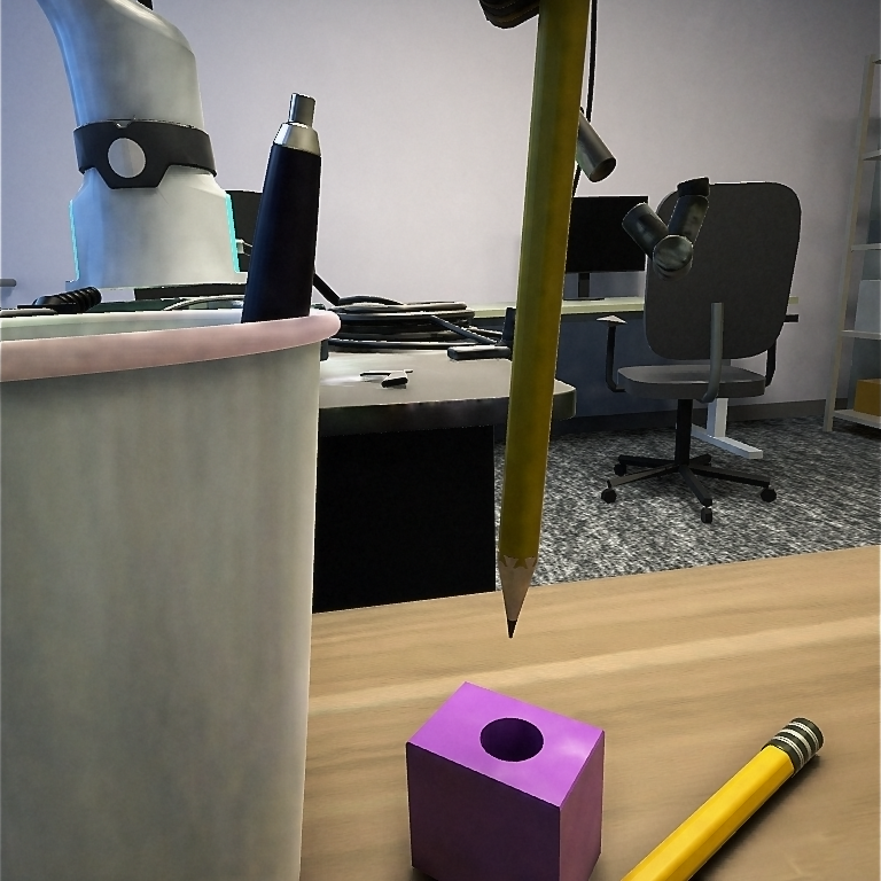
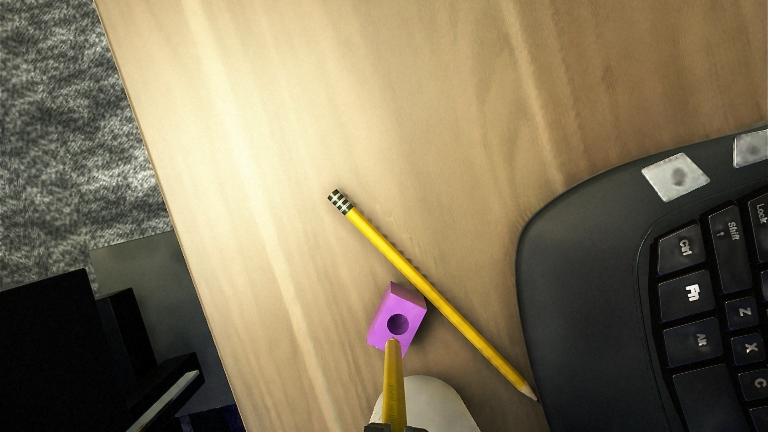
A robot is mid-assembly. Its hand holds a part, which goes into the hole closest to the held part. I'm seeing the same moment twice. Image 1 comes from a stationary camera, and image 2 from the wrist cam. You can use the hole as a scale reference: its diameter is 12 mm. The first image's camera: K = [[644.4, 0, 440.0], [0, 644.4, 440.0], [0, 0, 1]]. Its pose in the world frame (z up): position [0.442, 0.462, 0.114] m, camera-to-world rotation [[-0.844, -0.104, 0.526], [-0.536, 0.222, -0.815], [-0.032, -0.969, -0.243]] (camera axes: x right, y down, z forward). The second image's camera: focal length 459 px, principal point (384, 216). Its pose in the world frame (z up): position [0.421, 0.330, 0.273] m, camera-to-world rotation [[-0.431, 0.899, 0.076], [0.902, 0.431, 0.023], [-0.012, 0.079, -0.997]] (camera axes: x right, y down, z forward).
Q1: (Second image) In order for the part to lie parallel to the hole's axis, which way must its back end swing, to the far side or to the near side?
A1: far side

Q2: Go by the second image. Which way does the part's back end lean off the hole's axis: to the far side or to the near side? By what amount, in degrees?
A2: 4.7° to the near side
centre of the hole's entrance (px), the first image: (511, 738)
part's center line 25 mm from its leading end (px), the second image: (393, 351)
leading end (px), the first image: (510, 637)
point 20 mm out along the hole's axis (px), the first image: (510, 644)
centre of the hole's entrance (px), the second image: (397, 324)
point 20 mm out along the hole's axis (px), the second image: (398, 337)
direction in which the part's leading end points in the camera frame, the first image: [-0.05, 0.97, 0.25]
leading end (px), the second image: (393, 337)
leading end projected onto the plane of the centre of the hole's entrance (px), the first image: (511, 728)

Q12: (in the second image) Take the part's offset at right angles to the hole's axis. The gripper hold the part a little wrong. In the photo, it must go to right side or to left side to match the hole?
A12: Right side

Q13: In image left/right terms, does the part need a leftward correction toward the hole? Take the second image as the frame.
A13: No
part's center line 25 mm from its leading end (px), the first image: (521, 510)
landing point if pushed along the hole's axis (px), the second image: (392, 324)

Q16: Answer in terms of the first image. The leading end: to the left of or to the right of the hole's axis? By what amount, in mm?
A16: 0.1 mm left
